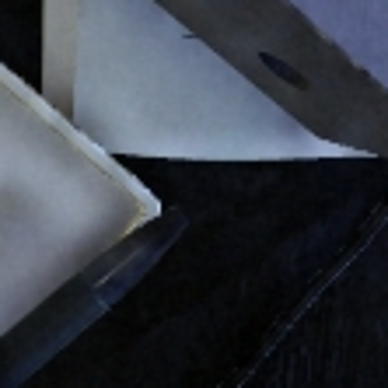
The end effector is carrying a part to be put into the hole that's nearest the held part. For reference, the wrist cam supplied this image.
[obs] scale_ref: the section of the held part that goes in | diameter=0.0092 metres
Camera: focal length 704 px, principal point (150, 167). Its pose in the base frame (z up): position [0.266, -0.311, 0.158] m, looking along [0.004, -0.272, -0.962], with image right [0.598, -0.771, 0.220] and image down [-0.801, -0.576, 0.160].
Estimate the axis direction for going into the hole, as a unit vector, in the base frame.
[1.00, 0.00, 0.00]
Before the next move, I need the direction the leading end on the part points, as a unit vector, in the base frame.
[0.97, -0.22, 0.06]
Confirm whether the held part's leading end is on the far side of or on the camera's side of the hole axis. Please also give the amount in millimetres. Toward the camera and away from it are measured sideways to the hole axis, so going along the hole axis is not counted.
Hard to tell from this view: probably between 6.0 mm to the camera's side and 7.0 mm to the far side. I'd look again from closer, or from another side.
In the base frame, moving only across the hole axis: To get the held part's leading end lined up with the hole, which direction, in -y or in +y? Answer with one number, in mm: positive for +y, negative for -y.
-0.3
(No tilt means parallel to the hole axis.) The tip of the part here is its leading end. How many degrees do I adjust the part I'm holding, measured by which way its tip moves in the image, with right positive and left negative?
-13°
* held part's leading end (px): (183, 213)
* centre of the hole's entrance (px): (285, 72)
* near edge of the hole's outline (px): (290, 66)
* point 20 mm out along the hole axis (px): (222, 157)
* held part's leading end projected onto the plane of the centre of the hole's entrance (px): (288, 72)
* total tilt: 13°
